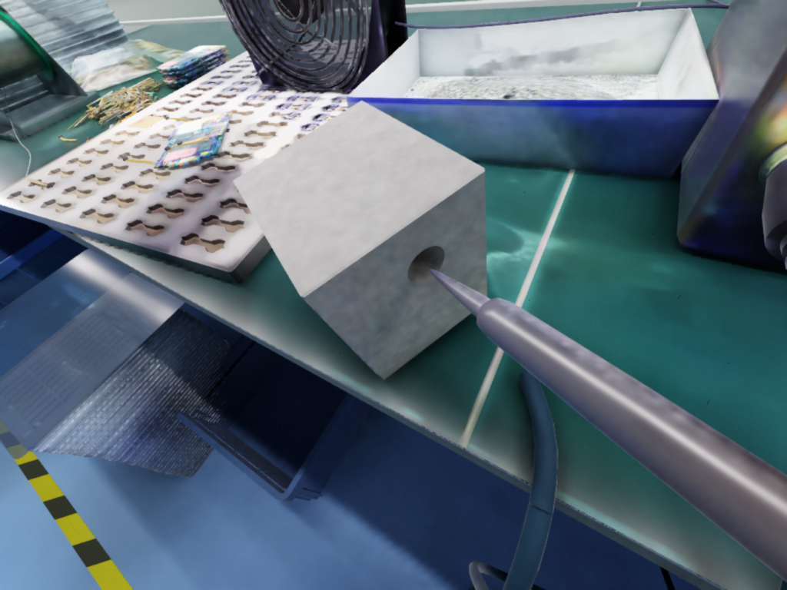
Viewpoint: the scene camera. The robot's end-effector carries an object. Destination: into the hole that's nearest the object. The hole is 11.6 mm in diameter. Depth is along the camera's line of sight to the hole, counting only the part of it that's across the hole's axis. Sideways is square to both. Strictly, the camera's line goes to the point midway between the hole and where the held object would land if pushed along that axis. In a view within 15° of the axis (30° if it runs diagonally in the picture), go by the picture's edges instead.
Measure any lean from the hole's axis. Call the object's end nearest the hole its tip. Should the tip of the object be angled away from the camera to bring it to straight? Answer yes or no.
no
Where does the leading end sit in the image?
(429, 269)
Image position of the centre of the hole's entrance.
(426, 265)
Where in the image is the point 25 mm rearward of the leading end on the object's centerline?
(501, 321)
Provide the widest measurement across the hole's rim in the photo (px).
46
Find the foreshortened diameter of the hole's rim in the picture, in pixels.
26
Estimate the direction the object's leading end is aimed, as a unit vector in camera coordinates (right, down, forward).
[-0.46, -0.46, 0.76]
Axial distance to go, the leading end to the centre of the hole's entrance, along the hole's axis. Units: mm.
1.3 mm
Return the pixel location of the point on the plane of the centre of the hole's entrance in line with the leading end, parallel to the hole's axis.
(426, 266)
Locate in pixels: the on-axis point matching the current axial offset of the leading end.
(429, 268)
